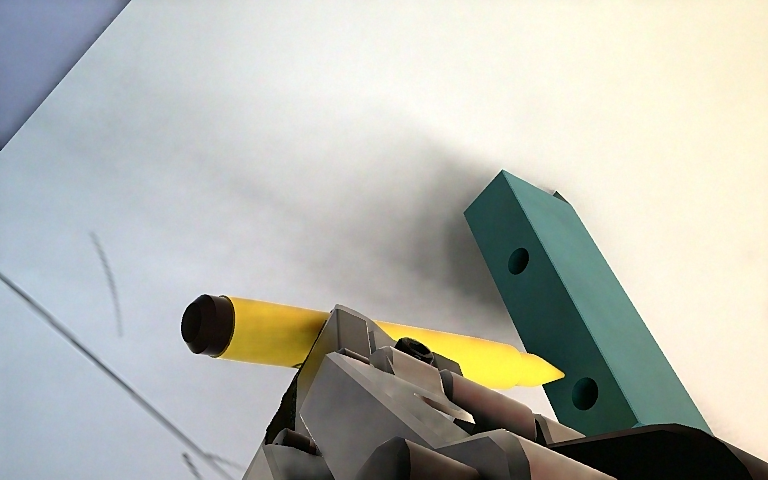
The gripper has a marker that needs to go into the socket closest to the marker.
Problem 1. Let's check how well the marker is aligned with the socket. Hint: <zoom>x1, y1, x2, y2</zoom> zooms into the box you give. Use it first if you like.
<zoom>430, 280, 610, 460</zoom>
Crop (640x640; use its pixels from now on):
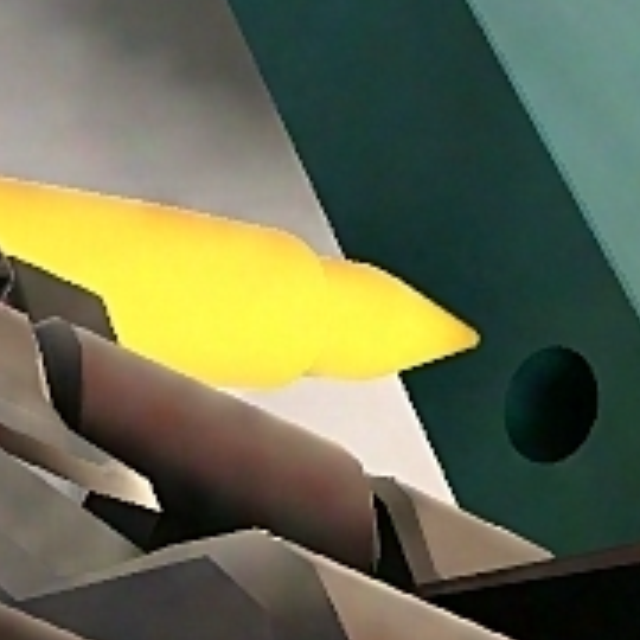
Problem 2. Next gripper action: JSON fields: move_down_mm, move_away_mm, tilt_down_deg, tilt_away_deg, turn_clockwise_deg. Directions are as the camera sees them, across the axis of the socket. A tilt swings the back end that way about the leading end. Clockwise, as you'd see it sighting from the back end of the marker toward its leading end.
{"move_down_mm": 2.5, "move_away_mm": -5.7, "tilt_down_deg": -7, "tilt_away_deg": 8, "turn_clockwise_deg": 0}
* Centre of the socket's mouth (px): (550, 404)
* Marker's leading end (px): (475, 339)
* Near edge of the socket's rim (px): (595, 420)
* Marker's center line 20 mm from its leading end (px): (286, 312)
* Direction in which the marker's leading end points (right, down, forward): [0.74, 0.19, 0.65]
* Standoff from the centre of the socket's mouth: 0.2 cm
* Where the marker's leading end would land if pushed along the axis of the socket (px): (499, 347)
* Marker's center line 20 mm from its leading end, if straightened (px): (265, 264)
